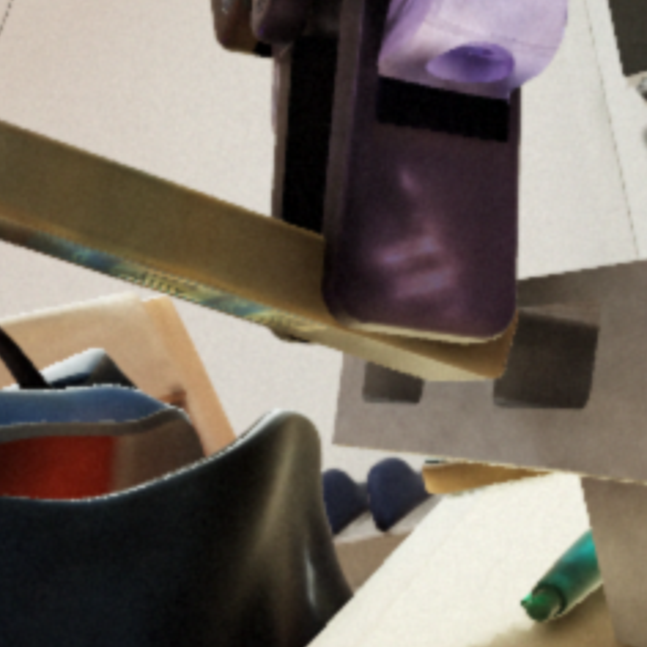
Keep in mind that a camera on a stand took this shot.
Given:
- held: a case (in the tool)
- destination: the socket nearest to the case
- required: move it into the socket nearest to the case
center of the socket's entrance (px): (543, 356)
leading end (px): (477, 347)
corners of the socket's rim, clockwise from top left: (503, 309), (603, 298), (588, 410), (491, 406)
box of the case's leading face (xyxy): [435, 306, 526, 384]
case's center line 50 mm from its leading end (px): (99, 217)
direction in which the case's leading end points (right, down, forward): [0.91, 0.25, 0.35]
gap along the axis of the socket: 8 mm
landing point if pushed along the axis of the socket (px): (529, 355)
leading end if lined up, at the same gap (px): (490, 347)
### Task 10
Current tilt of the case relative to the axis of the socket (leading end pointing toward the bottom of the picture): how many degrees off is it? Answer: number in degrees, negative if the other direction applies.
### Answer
+8.5
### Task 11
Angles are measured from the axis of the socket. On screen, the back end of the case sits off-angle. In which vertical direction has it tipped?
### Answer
Up
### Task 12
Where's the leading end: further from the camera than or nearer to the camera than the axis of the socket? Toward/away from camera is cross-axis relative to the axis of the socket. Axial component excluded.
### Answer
further
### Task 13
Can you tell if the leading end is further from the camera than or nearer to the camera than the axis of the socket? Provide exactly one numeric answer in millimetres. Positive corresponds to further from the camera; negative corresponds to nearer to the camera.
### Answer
+3
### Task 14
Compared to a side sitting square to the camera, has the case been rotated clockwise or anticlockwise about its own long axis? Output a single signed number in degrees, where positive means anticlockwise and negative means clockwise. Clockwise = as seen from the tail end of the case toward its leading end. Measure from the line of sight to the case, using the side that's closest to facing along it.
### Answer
+11.0
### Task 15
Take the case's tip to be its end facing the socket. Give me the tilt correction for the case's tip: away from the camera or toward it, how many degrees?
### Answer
Away from the camera, 2.1°
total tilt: 8.8°
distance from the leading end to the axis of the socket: 3 mm
